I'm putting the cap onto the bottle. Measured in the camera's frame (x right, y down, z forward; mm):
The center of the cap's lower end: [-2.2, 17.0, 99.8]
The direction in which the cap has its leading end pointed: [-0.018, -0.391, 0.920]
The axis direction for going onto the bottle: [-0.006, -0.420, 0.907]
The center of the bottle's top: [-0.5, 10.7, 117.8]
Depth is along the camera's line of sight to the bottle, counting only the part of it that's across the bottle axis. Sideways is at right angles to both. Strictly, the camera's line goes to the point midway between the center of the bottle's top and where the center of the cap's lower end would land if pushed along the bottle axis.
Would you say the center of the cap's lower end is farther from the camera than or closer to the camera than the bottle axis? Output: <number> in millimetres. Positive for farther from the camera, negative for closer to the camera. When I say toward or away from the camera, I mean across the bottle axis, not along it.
-1.9

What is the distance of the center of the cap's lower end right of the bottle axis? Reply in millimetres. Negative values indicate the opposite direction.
-1.8

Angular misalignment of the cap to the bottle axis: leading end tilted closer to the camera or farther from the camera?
Farther

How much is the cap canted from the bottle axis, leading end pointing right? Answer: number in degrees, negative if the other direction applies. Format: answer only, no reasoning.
-1
